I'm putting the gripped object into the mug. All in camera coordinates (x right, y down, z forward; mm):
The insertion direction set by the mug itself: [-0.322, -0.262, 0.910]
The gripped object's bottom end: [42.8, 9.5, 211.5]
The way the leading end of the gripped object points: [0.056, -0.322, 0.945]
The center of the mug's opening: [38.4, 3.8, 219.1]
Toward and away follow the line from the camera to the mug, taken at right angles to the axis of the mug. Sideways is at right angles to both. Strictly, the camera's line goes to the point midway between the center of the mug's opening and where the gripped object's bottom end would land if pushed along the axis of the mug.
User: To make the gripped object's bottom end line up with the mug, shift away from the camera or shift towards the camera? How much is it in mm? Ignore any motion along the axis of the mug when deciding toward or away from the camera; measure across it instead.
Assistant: 3 mm towards
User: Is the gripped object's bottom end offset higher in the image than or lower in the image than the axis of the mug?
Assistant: Lower
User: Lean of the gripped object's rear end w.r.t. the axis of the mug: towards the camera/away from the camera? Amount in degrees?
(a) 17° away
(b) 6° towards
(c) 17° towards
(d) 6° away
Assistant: c
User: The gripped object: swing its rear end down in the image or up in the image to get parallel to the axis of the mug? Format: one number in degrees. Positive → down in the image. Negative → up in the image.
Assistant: -14
